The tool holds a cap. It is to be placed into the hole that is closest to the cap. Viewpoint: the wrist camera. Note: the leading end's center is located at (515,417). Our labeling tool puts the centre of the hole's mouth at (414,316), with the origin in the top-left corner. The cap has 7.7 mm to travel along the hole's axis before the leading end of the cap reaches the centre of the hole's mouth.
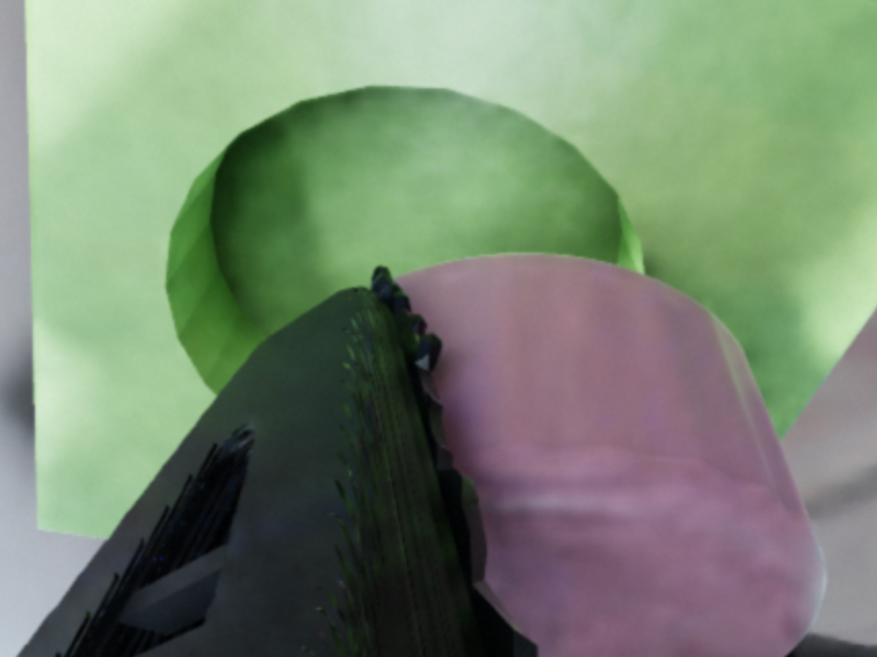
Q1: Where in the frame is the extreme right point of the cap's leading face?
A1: (734,416)
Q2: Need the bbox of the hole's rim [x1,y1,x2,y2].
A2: [165, 85, 646, 477]
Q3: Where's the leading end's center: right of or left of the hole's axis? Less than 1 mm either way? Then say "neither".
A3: Right
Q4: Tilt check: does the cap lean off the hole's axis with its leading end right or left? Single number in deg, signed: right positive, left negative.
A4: 0
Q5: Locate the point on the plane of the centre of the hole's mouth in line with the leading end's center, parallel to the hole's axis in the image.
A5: (511,373)
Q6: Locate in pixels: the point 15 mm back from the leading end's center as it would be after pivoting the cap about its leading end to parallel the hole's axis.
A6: (524,526)
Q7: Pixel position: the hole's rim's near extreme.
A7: (405,84)
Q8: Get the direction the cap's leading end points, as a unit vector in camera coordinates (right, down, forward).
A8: [-0.05, -0.66, 0.75]
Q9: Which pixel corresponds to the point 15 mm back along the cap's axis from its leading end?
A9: (521,541)
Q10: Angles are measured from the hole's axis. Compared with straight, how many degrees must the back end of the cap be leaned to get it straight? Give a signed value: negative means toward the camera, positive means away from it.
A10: -10°
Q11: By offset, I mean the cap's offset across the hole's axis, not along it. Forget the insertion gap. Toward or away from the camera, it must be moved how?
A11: Toward the camera
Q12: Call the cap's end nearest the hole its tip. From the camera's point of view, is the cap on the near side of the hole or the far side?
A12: The far side.
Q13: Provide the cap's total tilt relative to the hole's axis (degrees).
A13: 10 deg
